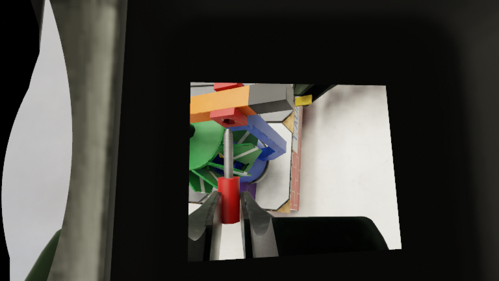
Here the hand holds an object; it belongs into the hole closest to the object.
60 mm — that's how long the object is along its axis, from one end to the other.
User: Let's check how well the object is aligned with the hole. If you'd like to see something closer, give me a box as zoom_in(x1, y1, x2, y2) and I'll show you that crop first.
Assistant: zoom_in(170, 90, 270, 190)
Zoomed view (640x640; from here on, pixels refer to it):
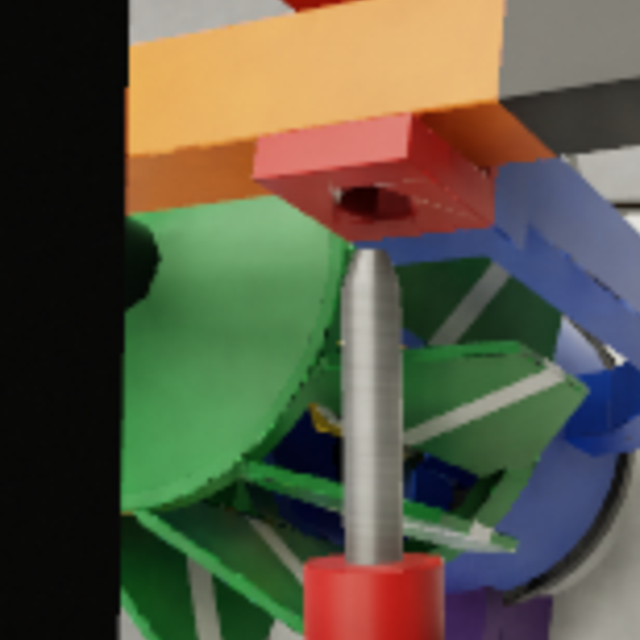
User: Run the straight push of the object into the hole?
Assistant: Not yet. Swing the object's back end 7° left and 15° to the near side, pivoting on its leading end. Move the object 2.8 mm to the near side. Then slide it straight in.
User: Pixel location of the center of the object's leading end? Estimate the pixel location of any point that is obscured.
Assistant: [370, 249]
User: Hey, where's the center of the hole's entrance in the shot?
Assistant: [373, 203]
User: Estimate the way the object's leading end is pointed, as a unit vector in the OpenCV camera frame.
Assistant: [-0.01, -1.00, 0.03]
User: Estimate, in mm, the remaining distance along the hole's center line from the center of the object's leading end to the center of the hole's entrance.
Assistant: 3.9 mm
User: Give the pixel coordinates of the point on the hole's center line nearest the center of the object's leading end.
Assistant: [370, 239]
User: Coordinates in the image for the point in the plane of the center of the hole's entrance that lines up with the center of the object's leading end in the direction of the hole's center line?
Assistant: [374, 213]
